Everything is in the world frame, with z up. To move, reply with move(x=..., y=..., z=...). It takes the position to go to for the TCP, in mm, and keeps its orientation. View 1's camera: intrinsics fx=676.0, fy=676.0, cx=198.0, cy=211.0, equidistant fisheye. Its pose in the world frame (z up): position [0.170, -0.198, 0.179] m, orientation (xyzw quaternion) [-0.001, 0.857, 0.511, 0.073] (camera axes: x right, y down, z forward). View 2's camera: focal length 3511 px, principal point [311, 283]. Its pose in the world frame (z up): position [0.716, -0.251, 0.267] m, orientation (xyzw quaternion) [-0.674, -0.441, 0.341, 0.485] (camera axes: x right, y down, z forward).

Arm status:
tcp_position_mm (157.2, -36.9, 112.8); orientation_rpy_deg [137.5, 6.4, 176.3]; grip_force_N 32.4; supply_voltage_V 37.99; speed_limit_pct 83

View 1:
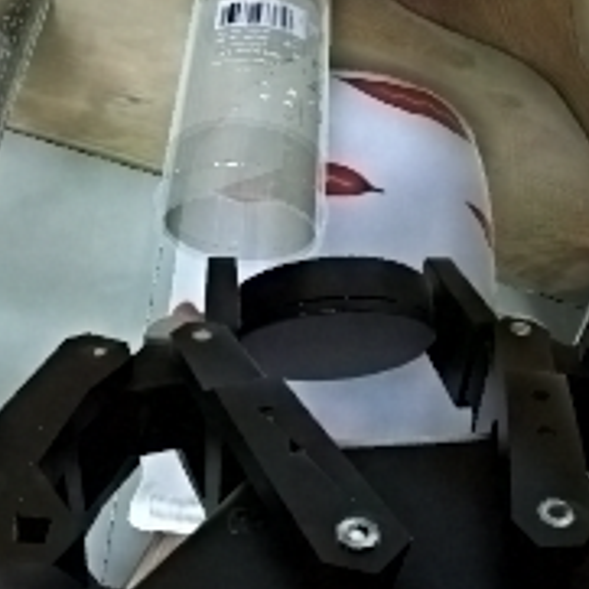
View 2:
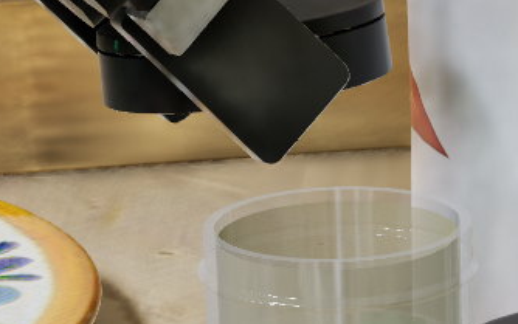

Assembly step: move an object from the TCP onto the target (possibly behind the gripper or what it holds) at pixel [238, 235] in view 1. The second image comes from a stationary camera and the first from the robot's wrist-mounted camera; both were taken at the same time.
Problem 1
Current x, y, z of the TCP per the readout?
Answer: (157.2, -36.9, 112.8)
